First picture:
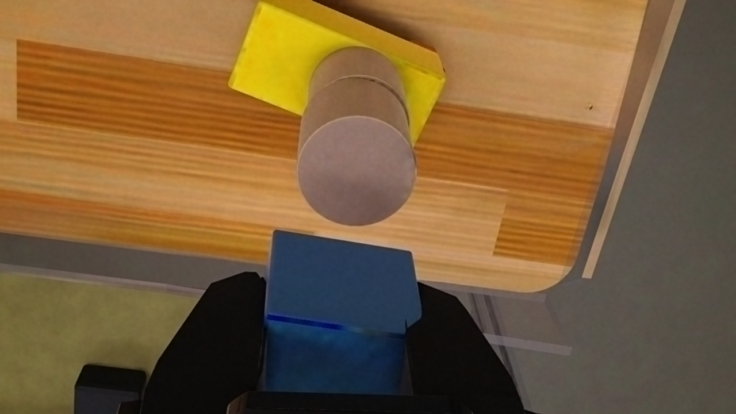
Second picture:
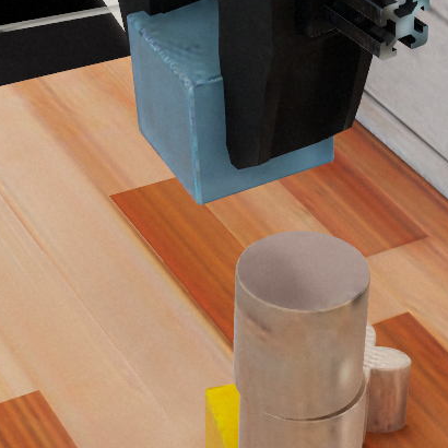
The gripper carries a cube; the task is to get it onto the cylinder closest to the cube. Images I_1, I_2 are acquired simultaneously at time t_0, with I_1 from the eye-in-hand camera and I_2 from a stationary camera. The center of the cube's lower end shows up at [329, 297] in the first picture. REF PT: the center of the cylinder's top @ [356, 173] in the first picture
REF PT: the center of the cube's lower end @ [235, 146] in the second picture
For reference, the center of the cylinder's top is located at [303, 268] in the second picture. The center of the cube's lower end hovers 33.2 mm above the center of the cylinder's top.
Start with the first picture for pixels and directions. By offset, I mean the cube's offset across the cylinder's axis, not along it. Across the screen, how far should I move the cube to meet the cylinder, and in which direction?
7 mm to the right

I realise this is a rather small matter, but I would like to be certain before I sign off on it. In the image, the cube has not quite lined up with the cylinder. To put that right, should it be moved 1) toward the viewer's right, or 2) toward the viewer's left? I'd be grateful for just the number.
1

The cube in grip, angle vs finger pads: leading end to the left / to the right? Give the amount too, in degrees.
0°

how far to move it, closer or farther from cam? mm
closer, 14 mm

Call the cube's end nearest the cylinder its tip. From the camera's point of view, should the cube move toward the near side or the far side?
Toward the near side.

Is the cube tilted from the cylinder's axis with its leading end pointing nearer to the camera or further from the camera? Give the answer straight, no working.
nearer

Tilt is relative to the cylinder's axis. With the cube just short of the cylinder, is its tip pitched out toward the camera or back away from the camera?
Out toward the camera
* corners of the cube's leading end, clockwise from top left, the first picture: [273, 226], [412, 249], [379, 361], [250, 342]
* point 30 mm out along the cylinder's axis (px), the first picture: [360, 230]
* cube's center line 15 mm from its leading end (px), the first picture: [329, 342]
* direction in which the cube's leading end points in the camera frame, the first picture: [-0.04, -0.51, 0.86]
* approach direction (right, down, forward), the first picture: [-0.04, -0.43, 0.90]
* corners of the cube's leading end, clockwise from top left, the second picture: [137, 131], [269, 91], [335, 162], [197, 208]
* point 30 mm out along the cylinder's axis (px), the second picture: [309, 151]
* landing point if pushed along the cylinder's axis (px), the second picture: [232, 278]
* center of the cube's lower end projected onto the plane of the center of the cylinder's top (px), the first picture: [330, 226]

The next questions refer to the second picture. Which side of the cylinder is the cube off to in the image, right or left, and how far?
Left, 15 mm
